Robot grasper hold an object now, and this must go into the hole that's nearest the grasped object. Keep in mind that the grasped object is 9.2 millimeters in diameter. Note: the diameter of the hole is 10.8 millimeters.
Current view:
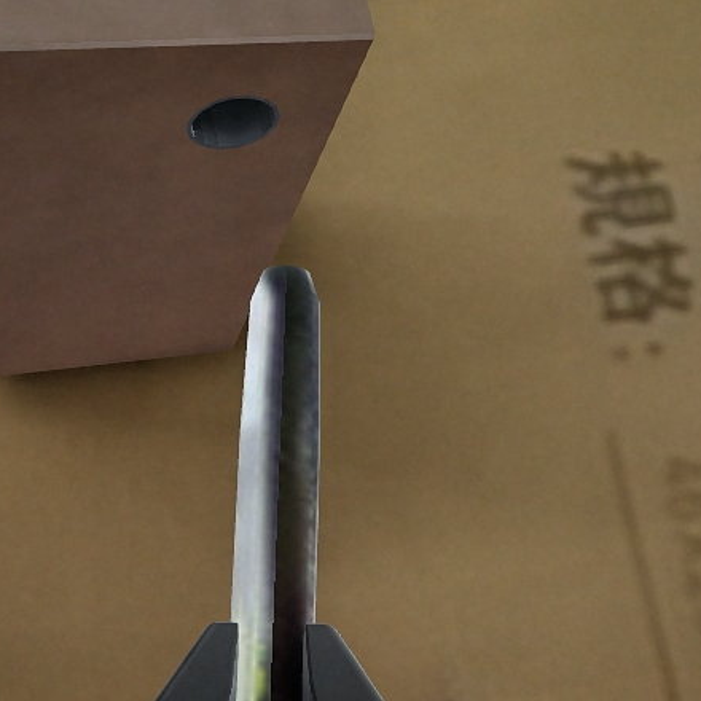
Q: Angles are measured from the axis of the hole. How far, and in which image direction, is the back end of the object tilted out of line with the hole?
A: 13° to the left
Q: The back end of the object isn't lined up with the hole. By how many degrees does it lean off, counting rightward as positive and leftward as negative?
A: -13°
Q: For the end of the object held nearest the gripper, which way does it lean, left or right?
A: left
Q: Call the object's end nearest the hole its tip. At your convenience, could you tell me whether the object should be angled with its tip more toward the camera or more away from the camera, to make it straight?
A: Toward
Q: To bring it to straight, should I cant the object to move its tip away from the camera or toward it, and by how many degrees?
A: Tip toward the camera, 2°
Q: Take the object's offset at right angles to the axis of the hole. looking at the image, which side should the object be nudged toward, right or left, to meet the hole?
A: left
